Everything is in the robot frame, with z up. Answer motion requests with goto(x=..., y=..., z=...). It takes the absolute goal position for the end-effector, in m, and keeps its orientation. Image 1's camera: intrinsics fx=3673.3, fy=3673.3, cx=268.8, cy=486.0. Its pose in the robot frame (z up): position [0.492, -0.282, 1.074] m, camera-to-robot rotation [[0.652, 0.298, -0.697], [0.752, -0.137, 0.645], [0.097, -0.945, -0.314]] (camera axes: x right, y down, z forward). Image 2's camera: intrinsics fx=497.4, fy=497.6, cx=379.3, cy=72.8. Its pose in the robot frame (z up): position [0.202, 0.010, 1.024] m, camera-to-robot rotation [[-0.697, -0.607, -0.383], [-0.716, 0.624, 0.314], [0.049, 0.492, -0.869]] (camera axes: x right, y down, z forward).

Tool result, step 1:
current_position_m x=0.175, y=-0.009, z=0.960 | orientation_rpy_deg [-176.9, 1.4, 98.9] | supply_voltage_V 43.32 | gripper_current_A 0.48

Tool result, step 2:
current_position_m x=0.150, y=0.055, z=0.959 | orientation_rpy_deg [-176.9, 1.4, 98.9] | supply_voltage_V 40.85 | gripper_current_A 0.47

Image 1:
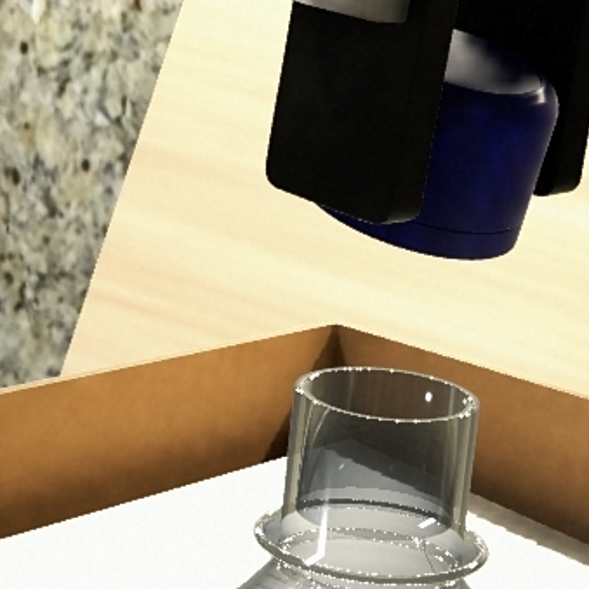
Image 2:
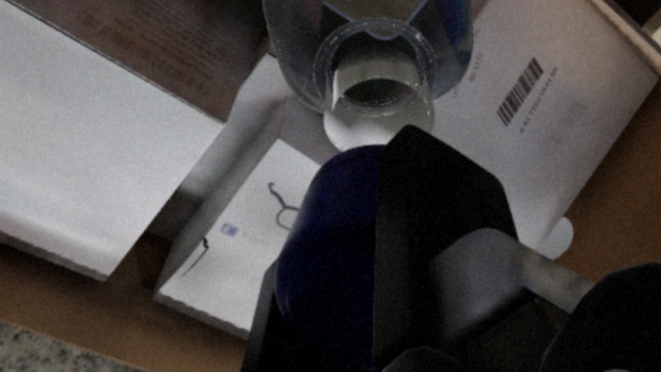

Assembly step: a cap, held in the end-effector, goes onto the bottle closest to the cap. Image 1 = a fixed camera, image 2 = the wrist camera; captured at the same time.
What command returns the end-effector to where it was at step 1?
goto(x=0.175, y=-0.009, z=0.960)
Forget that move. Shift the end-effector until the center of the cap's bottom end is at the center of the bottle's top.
goto(x=0.153, y=0.052, z=0.934)
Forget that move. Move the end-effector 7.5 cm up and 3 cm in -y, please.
goto(x=0.150, y=0.025, z=1.034)
